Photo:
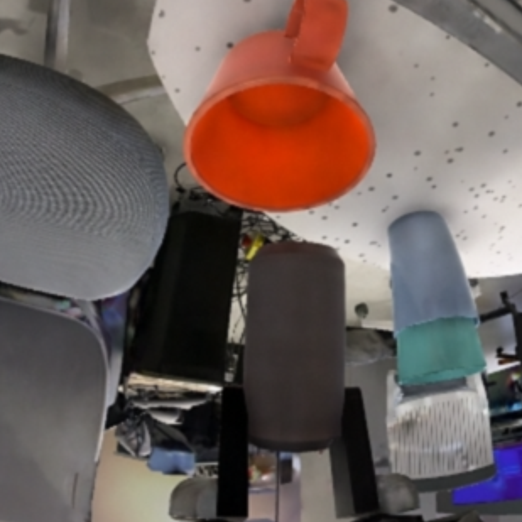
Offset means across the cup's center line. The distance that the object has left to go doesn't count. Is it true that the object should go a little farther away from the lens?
No
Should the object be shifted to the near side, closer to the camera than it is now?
Yes
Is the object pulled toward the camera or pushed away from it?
pushed
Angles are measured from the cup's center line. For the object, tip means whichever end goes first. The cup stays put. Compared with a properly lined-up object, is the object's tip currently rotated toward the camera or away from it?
The tip is rotated 13.8° toward the camera.
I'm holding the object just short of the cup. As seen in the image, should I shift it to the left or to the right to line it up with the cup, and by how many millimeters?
To the left, 4.1 mm
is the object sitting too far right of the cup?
yes
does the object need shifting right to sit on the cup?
no
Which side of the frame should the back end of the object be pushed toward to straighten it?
Right
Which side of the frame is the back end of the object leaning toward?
Left
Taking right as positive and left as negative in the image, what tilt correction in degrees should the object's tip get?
-2.5°
